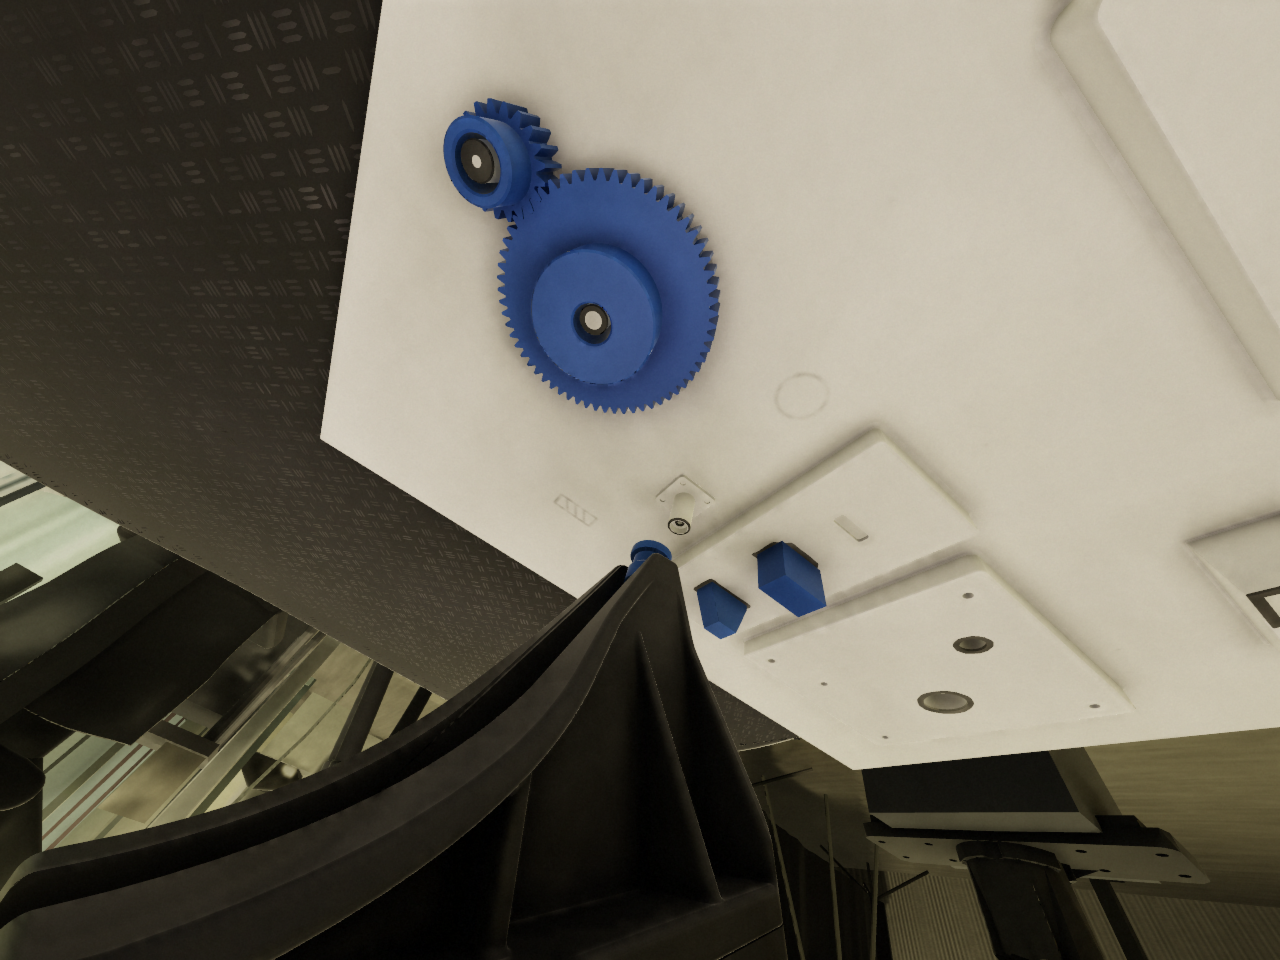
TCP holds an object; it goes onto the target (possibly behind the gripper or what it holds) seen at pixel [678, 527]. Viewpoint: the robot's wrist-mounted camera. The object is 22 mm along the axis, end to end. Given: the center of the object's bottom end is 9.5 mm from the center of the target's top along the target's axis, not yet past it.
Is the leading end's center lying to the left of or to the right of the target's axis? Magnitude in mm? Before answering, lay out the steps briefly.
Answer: Leading end at (651, 553), target at (678, 527)
Gap along the axis ≈ 9.5 mm
Pushed straight on, it lands at (656, 534)
Its miss has a component of 19.7 px to the left
Scale that way ≈ 2.71 px/mm
Offset = 19.7 / 2.71 = 7.3 mm
Final answer: Left, 7.3 mm
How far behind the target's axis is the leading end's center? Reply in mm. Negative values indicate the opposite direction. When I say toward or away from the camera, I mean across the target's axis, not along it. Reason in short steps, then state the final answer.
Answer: Leading end at (651, 553), target at (678, 527)
Gap along the axis ≈ 9.5 mm
Pushed straight on, it lands at (656, 534)
Its miss has a component of 12.3 px away from the viewer
Scale that way ≈ 1.88 px/mm
Offset = 12.3 / 1.88 = 6.5 mm
Final answer: 6.5
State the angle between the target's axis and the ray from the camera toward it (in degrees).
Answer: 45°
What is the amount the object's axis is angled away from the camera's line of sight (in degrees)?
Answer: 50°
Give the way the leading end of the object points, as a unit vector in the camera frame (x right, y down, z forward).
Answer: [0.22, -0.61, 0.76]
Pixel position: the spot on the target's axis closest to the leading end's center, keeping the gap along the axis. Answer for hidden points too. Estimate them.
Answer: (674, 546)
